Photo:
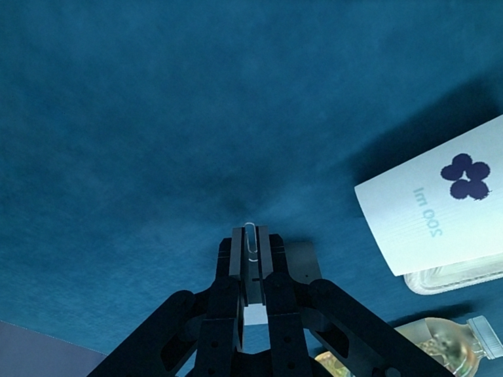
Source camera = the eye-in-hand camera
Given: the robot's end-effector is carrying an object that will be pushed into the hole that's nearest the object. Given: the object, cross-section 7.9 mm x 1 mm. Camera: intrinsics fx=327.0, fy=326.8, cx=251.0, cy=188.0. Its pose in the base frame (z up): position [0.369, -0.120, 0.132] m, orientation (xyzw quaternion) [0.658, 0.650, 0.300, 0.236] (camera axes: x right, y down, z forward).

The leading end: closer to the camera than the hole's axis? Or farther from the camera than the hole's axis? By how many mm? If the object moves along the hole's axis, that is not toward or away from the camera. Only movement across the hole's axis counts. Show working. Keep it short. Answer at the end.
Leading end at [254, 261], hole at [258, 279]
Gap along the axis ≈ 21.2 mm
Pushed straight in, it lands at [253, 279]
Its miss has a component of 0.8 px closer to the camera
Scale that way ≈ 1.42 px/mm
Offset = 0.8 / 1.42 = 0.6 mm
=> 0.6 mm closer
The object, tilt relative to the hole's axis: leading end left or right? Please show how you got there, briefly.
Leading end at [254, 261]
20 mm back along its center line: [251, 234]
If it were straight, that would be at [255, 240]
The difference has a component of 4.9 px left
At about 1.82 px/mm, that's 4.9 / 1.82 = 2.7 mm
Its tail end leans asin(2.7 / 20) = 8° that way, so its leading end points right
=> Right
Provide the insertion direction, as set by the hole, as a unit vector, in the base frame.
[1.00, 0.00, 0.00]
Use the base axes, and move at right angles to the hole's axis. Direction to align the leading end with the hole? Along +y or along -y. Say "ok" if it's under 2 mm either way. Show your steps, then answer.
Move right ≈ 3.4 mm, along [0.00, 0.99, 0.16]
Move farther from the camera ≈ 0.5 mm, along [0.00, 0.16, -0.99]
y: 3.4 × 0.99 + 0.5 × 0.16 = 3.4 mm
=> +y
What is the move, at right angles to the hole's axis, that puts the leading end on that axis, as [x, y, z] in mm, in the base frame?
[0.0, 3.4, 0.0]
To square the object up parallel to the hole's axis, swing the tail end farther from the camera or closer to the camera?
Closer
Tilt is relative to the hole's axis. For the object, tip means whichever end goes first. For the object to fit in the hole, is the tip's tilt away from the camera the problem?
No
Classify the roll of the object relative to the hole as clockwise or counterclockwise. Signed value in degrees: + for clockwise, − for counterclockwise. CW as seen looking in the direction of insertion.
3
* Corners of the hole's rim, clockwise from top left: [251, 278], [265, 277], [266, 280], [252, 281]
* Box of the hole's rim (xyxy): [251, 277, 266, 281]
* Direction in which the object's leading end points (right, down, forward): [0.10, 0.85, 0.51]
